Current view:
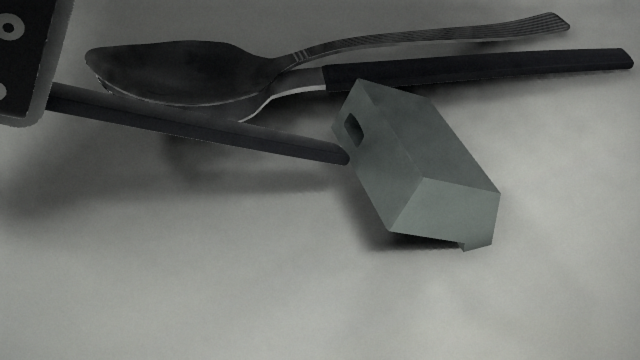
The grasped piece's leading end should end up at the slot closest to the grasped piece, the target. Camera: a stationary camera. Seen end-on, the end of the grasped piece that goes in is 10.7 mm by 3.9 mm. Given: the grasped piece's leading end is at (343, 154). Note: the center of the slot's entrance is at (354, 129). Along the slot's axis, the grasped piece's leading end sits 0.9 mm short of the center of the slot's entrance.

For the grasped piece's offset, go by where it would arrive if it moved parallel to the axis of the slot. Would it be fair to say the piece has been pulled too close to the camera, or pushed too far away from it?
pushed
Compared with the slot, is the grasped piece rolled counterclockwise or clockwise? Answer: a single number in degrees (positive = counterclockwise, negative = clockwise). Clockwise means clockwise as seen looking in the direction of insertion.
14.4
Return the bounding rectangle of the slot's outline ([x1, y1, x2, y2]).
[343, 113, 364, 147]
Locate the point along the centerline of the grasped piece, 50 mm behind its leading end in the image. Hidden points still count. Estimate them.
(173, 119)
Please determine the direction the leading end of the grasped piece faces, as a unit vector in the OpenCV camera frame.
[0.85, 0.16, 0.50]
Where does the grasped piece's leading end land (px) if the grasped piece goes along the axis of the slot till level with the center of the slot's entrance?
(346, 155)
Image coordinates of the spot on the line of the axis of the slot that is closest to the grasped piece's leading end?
(351, 128)
